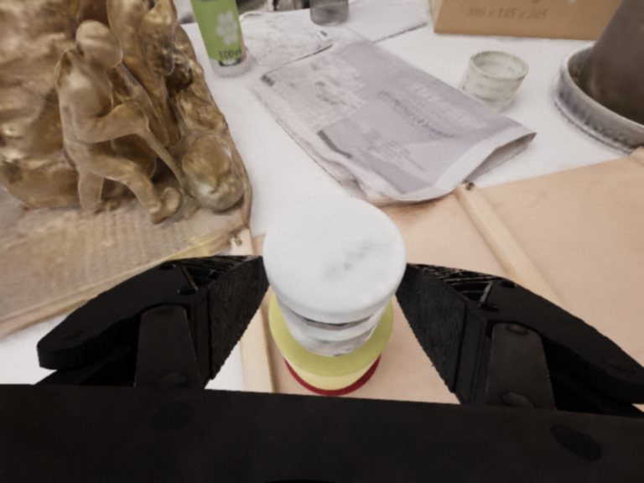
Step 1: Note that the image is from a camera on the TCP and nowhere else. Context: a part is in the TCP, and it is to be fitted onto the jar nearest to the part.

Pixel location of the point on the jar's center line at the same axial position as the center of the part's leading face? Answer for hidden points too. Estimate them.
[333, 259]

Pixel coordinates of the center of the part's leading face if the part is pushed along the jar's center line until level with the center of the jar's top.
[333, 268]

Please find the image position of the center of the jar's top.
[333, 269]

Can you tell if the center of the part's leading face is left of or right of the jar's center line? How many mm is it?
Left, 0.2 mm

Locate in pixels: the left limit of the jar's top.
[277, 265]

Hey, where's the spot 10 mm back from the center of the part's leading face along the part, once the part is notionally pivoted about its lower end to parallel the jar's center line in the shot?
[334, 246]

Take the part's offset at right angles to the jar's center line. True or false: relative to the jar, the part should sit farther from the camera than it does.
False

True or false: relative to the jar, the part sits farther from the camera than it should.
True

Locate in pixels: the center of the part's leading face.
[333, 258]

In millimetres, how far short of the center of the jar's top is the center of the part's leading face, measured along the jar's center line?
9.7 mm

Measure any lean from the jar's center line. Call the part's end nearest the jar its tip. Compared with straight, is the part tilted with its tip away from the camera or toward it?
It's tilted with its tip toward the camera.

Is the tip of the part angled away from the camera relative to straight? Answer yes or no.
no

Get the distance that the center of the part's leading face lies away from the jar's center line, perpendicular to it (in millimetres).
0.8 mm
